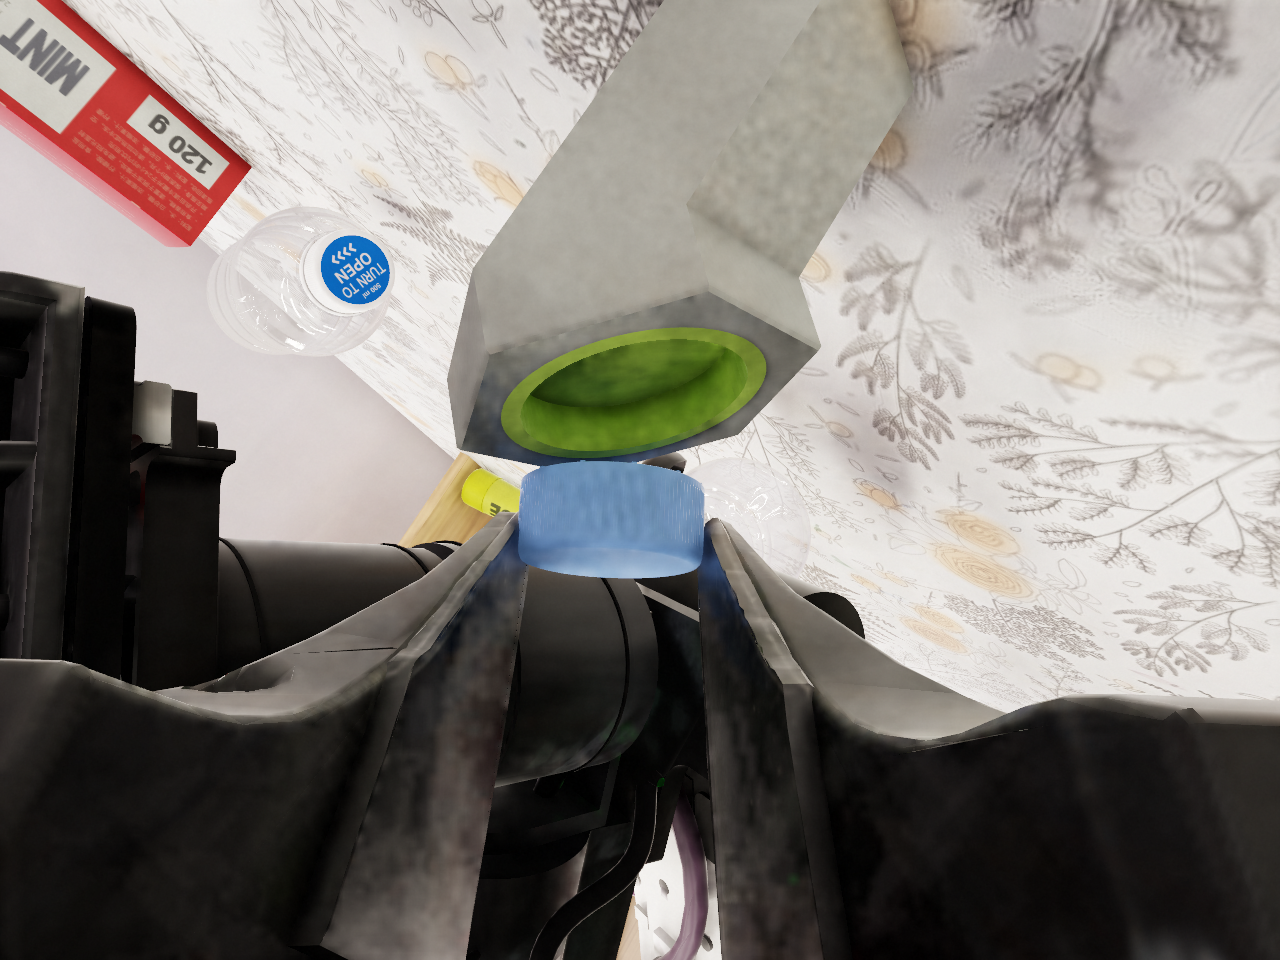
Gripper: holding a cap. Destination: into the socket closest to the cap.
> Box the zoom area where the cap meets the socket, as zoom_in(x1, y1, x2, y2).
zoom_in(370, 300, 860, 790)
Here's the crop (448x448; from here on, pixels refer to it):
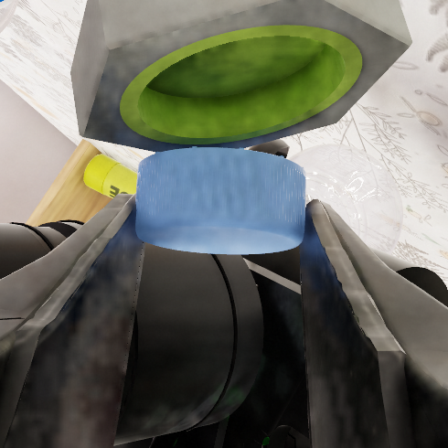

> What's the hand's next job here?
Swing the cap's tail end 14 deg right and 4 deg toward the camera, pivoting on its leading end. Move the cap 6.6 mm right and 23.6 mm toward the camera. Then push it straight in.

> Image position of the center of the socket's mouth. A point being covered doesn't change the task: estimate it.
[242, 92]

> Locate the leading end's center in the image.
[222, 170]

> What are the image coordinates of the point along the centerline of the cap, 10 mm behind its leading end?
[219, 221]

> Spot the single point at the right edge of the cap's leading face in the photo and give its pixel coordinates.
[306, 172]

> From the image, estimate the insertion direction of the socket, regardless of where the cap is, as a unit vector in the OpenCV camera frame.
[-0.21, -0.92, 0.34]

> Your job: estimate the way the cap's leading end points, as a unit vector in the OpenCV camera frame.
[0.04, -0.96, 0.28]

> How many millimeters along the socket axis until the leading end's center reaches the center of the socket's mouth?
4.2 mm

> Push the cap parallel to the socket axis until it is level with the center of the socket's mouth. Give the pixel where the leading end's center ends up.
[218, 151]

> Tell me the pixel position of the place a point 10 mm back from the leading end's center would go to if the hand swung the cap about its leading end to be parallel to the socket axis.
[232, 219]
